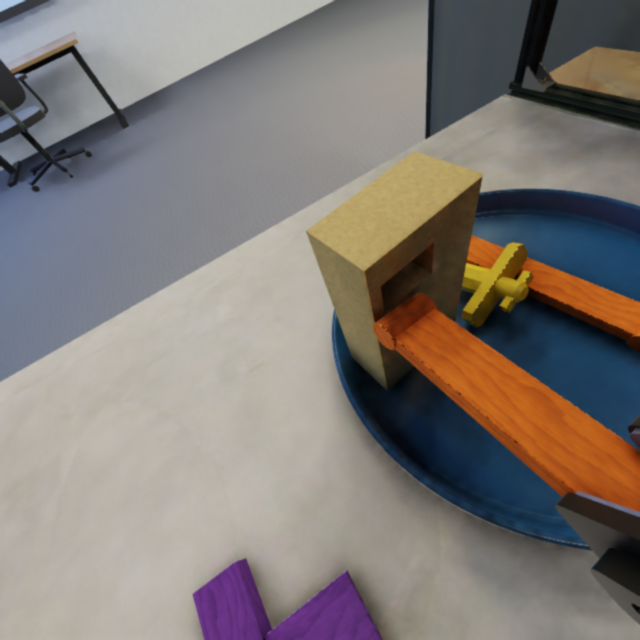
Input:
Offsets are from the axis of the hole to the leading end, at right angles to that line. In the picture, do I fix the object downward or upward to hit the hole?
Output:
Fix it upward in the picture.

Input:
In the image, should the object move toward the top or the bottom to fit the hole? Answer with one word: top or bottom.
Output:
top

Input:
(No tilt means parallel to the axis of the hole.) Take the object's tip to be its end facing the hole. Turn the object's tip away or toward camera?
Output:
toward

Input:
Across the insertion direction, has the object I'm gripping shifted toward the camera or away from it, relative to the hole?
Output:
It has shifted away from the camera.

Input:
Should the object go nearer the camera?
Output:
Yes

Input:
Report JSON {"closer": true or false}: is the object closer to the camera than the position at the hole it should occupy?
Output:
{"closer": false}

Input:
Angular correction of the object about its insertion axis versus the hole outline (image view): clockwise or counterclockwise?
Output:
counterclockwise

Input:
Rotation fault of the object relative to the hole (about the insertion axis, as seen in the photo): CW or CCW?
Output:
CW
